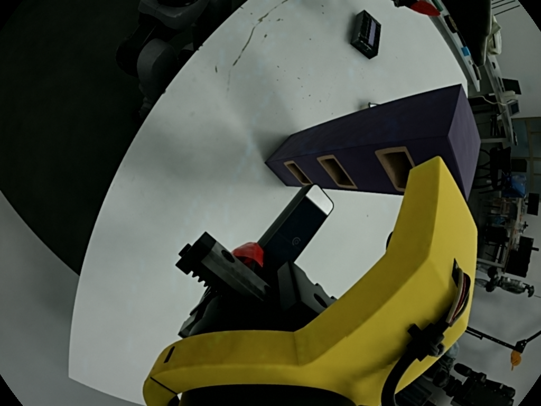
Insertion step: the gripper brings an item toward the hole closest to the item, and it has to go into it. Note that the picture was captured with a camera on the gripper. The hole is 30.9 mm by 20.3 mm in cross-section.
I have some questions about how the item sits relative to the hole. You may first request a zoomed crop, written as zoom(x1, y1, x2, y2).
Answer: zoom(210, 80, 400, 270)
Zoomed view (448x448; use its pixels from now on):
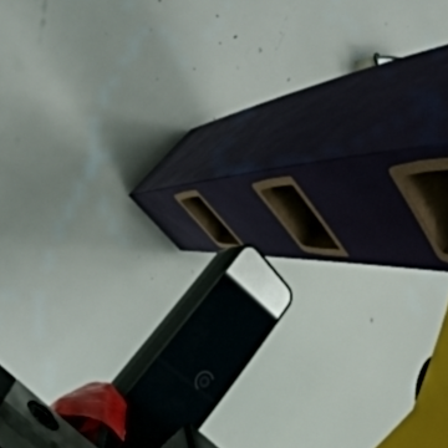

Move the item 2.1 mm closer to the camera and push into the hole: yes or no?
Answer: No. Swing the item's rear end 5.2° farther from the camera, pivoting on its leading end. Roll it 3.6° clockwise, as seen from its rear end. Then make that move, and push it straight in.

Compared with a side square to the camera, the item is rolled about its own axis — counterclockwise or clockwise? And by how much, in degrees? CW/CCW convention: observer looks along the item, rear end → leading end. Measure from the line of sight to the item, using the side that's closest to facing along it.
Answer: Clockwise, 26.1°

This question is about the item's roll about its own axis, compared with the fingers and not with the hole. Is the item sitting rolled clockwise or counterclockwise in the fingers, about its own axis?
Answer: Clockwise
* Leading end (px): [259, 268]
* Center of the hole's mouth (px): [298, 218]
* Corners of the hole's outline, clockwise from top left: [257, 188], [292, 184], [340, 249], [304, 247]
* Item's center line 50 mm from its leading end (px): [171, 382]
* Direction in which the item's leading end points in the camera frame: [0.62, -0.73, 0.28]
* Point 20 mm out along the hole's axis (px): [267, 259]
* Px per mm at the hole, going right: 2.8
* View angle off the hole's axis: 62.3°
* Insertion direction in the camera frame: [0.64, -0.74, 0.18]
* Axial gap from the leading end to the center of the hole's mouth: 23.7 mm
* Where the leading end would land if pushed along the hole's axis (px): [296, 220]
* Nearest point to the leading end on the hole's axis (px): [261, 267]
